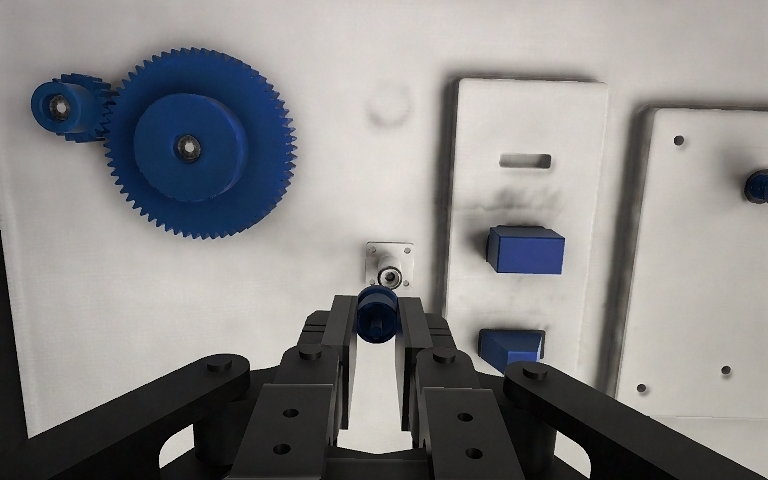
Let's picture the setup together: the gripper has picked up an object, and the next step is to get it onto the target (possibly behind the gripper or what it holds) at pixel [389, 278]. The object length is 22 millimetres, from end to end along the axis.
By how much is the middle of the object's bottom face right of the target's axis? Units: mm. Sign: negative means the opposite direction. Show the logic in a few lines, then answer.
Leading end at (377, 305), target at (389, 278)
Gap along the axis ≈ 8.1 mm
Pushed straight on, it lands at (377, 297)
Its miss has a component of 12.2 px left
Scale that way ≈ 2.98 px/mm
Offset = 12.2 / 2.98 = 4.1 mm
So: -4.1
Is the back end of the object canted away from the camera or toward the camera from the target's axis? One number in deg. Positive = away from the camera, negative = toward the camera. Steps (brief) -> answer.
Leading end at (377, 305)
20 mm back along its center line: (376, 330)
If it were straight, that would be at (376, 329)
The difference has a component of 0.8 px away from the camera
At about 3.29 px/mm, that's 0.8 / 3.29 = 0.2 mm
Its back end leans asin(0.2 / 20) = 1° that way, so its leading end points toward the camera
So: 1
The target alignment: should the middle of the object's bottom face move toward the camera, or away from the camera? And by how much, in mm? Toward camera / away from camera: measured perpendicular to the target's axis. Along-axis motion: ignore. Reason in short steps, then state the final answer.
Leading end at (377, 305), target at (389, 278)
Gap along the axis ≈ 8.1 mm
Pushed straight on, it lands at (377, 297)
Its miss has a component of 19.0 px away from the camera
Scale that way ≈ 2.84 px/mm
Offset = 19.0 / 2.84 = 6.7 mm
So: toward, 6.7 mm
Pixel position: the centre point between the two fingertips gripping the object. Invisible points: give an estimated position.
(376, 336)
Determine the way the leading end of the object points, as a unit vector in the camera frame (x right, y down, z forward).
[0.00, -0.23, 0.97]
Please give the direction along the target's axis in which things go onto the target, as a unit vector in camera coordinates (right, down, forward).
[0.00, -0.22, 0.98]
